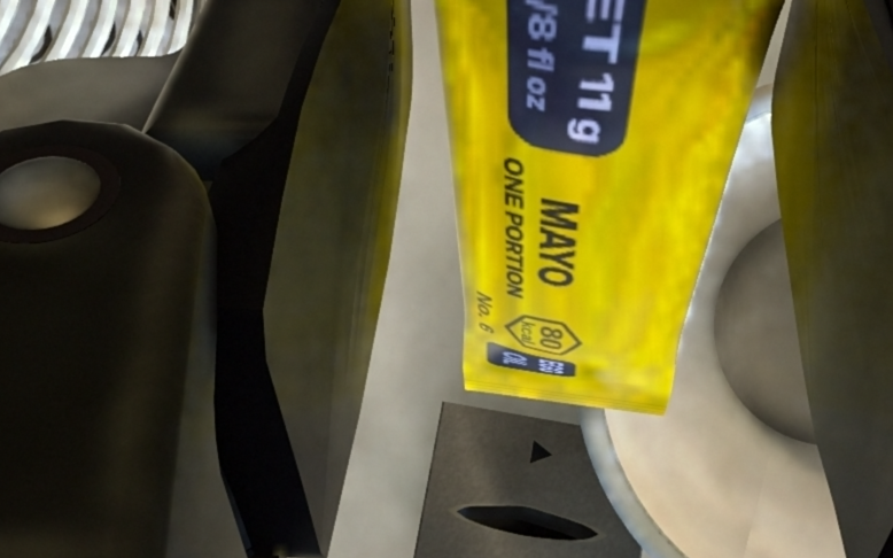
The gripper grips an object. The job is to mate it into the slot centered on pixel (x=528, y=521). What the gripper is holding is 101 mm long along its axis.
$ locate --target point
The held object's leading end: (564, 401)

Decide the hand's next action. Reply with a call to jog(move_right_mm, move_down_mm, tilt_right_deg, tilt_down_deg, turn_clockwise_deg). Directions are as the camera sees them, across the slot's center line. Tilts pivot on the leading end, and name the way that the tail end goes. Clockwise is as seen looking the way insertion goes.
jog(2.3, 5.1, 5, 7, 0)
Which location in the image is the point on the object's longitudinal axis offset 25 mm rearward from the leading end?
(572, 325)
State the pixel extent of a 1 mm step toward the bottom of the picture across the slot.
4.7
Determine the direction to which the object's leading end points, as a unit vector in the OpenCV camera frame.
[-0.03, 0.41, 0.91]
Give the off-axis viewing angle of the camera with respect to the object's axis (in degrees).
22.6
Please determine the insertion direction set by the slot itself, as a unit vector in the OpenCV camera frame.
[-0.12, 0.30, 0.95]
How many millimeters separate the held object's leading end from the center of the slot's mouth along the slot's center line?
Can't tell exactly when looking along the axis: about 64 to 88 mm. A side view would settle it.
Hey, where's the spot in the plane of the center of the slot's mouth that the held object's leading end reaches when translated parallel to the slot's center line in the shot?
(517, 497)
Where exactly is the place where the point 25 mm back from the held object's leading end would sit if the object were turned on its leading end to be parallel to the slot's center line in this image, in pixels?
(590, 347)
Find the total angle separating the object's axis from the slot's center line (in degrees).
8.7
